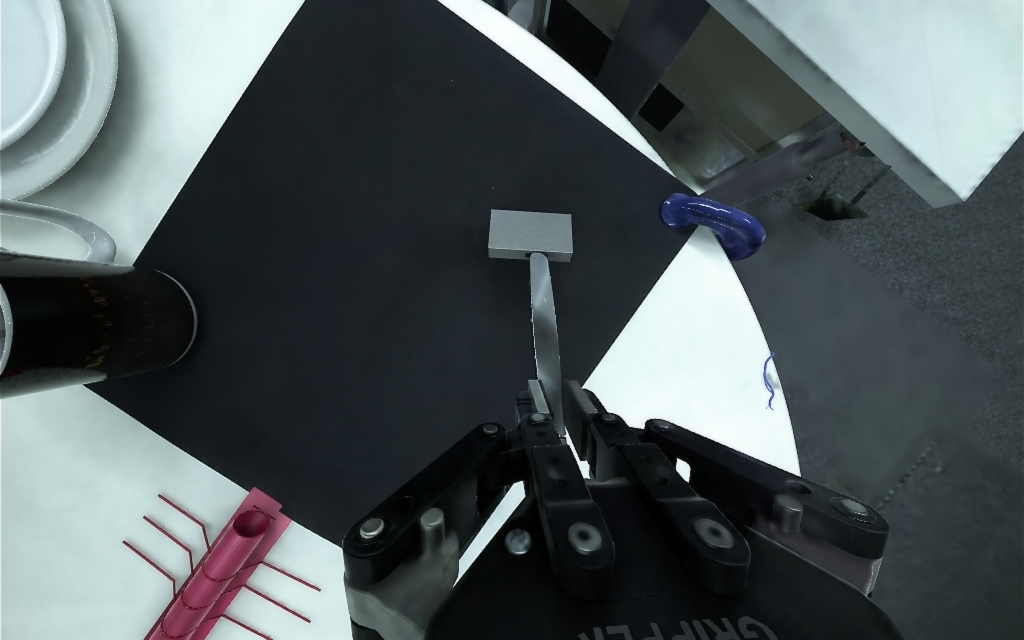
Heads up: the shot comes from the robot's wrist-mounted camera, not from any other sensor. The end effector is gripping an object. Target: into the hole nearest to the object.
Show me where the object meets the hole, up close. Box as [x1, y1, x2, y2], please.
[490, 230, 590, 330]
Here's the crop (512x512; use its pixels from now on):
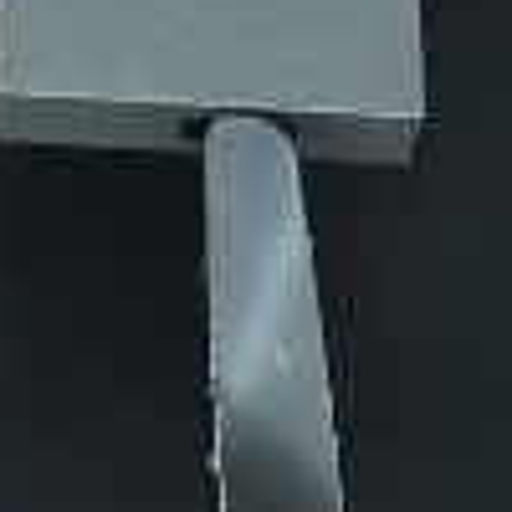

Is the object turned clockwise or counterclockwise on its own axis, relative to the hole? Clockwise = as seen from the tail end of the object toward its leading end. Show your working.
Across its leading end, its midline runs from (210, 119) to (275, 129)
Matched to the hole, that would run from (208, 125) to (277, 124)
So it's rolled about 14° clockwise
Final answer: Clockwise

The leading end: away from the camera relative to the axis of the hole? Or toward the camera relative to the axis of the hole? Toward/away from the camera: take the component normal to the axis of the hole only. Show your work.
Leading end at (243, 124), hole at (238, 131)
Gap along the axis ≈ 2.1 mm
Pushed straight in, it lands at (243, 111)
Its miss has a component of 20.2 px toward the camera
Scale that way ≈ 4.62 px/mm
Offset = 20.2 / 4.62 = 4.4 mm
Final answer: Toward

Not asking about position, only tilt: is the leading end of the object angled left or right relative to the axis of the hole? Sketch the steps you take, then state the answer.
Leading end at (243, 124)
50 mm back along its center line: (275, 476)
If it were straight, that would be at (240, 482)
The difference has a component of 34.8 px right
At about 8.7 px/mm, that's 34.8 / 8.7 = 4.0 mm
Its tail end leans asin(4.0 / 50) = 5° that way, so its leading end points left
Final answer: Left

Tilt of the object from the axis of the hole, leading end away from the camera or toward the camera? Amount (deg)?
1 deg away

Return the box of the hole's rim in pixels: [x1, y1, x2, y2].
[180, 117, 298, 145]

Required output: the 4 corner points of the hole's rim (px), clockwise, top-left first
(182, 117), (298, 124), (293, 145), (180, 138)

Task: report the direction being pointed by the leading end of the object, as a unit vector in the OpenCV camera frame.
[-0.04, -0.90, 0.43]

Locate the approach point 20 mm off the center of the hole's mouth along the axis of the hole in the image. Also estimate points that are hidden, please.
(237, 262)

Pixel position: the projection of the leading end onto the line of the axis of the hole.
(238, 145)

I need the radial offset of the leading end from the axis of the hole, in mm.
4.4
